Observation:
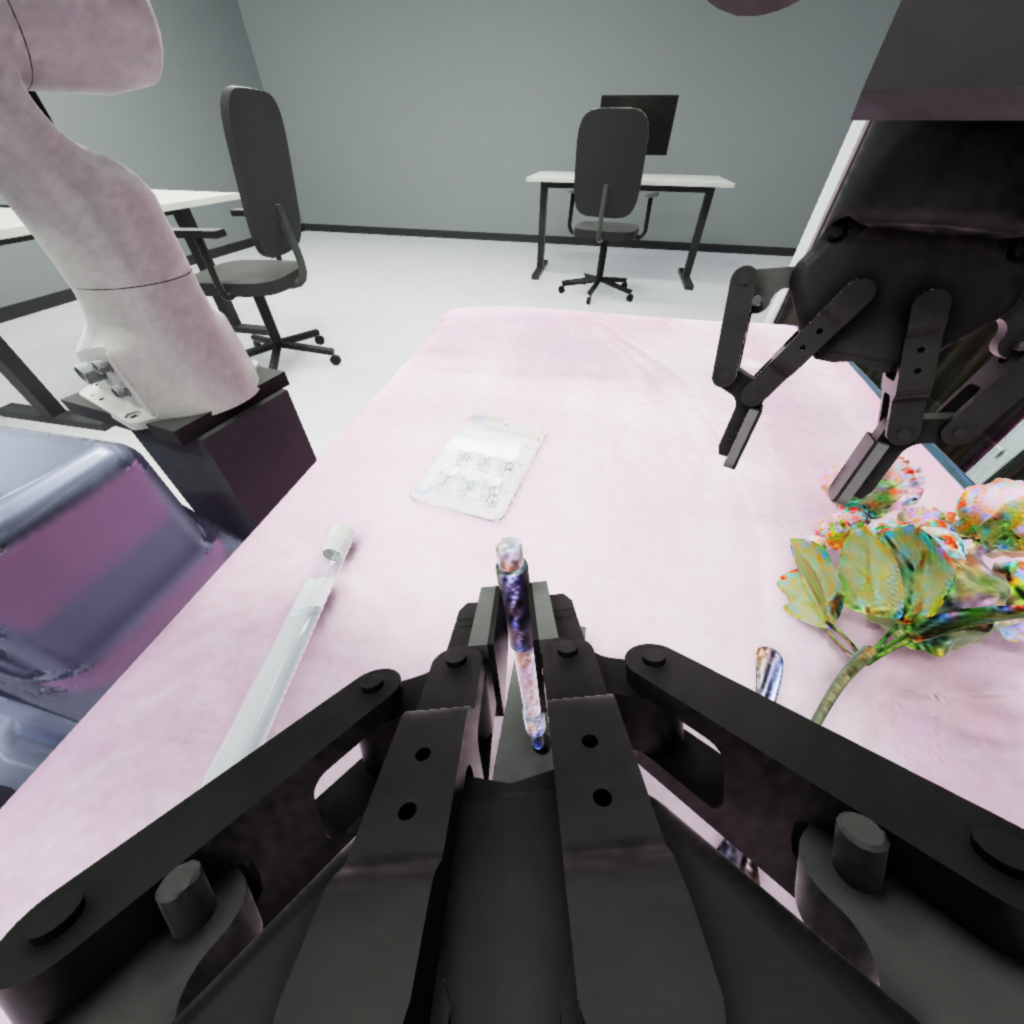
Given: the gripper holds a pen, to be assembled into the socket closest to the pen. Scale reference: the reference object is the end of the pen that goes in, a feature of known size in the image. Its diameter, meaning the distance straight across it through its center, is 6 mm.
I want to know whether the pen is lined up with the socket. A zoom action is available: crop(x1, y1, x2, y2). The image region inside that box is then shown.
crop(500, 700, 600, 800)
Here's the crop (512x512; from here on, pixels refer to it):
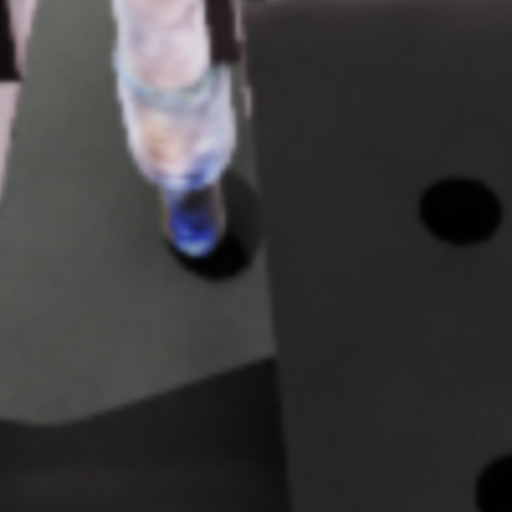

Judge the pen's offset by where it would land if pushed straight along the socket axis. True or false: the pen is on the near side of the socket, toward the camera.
True

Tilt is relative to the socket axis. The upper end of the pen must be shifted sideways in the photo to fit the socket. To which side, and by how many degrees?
Right, 8°

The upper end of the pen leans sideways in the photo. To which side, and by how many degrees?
Left, 8°

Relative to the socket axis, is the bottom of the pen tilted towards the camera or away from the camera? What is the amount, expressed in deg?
6° towards

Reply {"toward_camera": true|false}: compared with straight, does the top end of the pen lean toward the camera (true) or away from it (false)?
{"toward_camera": false}

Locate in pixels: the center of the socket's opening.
(213, 221)

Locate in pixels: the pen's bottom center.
(195, 227)

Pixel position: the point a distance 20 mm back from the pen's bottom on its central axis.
(182, 136)

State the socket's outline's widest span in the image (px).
116

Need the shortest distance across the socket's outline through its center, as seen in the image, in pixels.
101

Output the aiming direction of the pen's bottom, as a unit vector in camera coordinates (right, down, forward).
[0.11, 0.80, 0.59]

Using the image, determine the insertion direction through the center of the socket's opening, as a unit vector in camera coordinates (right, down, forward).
[-0.01, 0.72, 0.70]

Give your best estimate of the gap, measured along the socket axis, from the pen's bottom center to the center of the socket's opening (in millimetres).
7.3

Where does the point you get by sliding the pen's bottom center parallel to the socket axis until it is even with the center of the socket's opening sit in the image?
(191, 248)
